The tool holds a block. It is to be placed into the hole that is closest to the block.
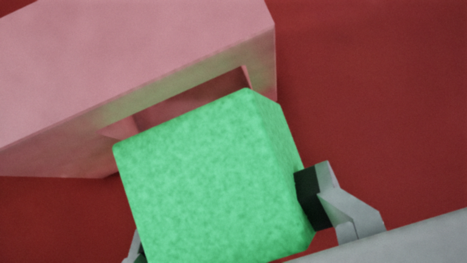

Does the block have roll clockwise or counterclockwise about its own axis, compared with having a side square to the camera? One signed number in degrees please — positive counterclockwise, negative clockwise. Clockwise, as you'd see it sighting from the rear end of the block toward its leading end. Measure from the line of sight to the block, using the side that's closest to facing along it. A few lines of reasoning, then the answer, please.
Across its leading end, its midline runs from (146, 145) to (266, 95)
Square to the camera, that would run from (138, 144) to (267, 98)
So it's rolled about 19° counterclockwise
So: +19

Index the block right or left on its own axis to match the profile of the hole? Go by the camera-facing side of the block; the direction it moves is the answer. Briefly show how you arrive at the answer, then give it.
Across its leading end, its midline runs from (146, 145) to (266, 95)
Matched to the hole, that would run from (140, 144) to (267, 97)
So it's rolled about 12° left
So: right

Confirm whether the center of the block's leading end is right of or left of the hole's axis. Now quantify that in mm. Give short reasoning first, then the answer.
Leading end at (203, 121), hole at (186, 112)
Gap along the axis ≈ 5.7 mm
Pushed straight in, it lands at (198, 108)
Its miss has a component of 12.4 px right
Scale that way ≈ 2.42 px/mm
Offset = 12.4 / 2.42 = 5.1 mm
So: right, 5.1 mm

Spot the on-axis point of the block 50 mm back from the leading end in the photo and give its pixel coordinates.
(244, 237)

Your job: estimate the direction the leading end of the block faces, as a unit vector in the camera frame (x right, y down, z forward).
[-0.34, -0.93, 0.14]

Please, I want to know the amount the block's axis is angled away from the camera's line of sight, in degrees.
79°

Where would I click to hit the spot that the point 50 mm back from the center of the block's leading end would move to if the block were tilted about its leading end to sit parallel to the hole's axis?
(251, 235)
